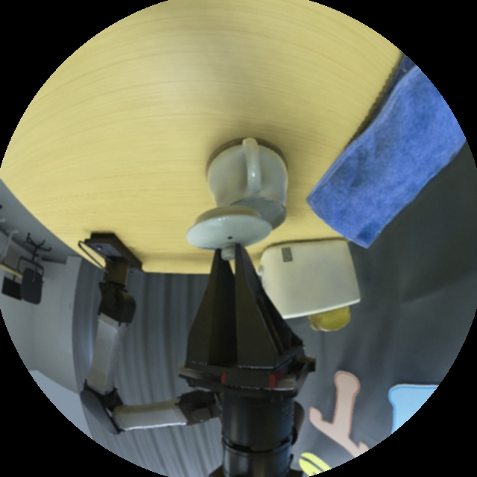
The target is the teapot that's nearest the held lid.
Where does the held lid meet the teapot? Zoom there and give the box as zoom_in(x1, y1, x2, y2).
zoom_in(60, 100, 310, 350)
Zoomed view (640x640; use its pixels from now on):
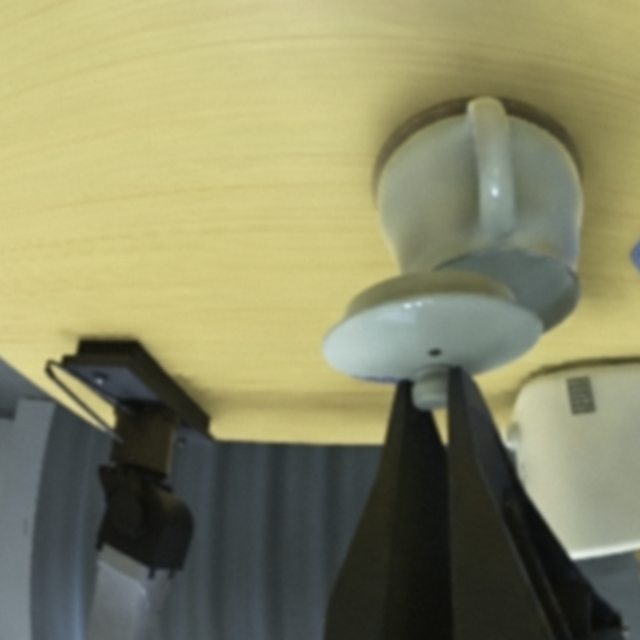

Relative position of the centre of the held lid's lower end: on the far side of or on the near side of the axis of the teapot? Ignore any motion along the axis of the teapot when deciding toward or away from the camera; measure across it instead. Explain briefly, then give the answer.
Leading end at (429, 313), teapot at (494, 306)
Gap along the axis ≈ 13.3 mm
Pushed straight in, it lands at (427, 277)
Its miss has a component of 34.7 px to the near side
Scale that way ≈ 1.7 px/mm
Offset = 34.7 / 1.7 = 20.4 mm
So: Near side

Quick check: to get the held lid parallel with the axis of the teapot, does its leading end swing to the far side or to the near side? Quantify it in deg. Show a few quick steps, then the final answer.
Leading end at (429, 313)
20 mm back along its center line: (435, 377)
If it were straight, that would be at (432, 374)
The difference has a component of 3.4 px to the far side
At about 1.49 px/mm, that's 3.4 / 1.49 = 2.3 mm
Its back end leans asin(2.3 / 20) = 7° that way, so its leading end points to the near side
So: 7° to the far side

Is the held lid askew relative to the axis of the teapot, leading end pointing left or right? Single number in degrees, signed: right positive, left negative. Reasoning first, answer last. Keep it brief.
Leading end at (429, 313)
20 mm back along its center line: (435, 377)
If it were straight, that would be at (432, 374)
The difference has a component of 3.0 px right
At about 3.58 px/mm, that's 3.0 / 3.58 = 0.8 mm
Its back end leans asin(0.8 / 20) = 2° that way, so its leading end points left
So: -2
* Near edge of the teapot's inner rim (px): (495, 253)
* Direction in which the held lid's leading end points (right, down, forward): [-0.12, -0.93, 0.35]
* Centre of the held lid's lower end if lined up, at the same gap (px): (498, 339)
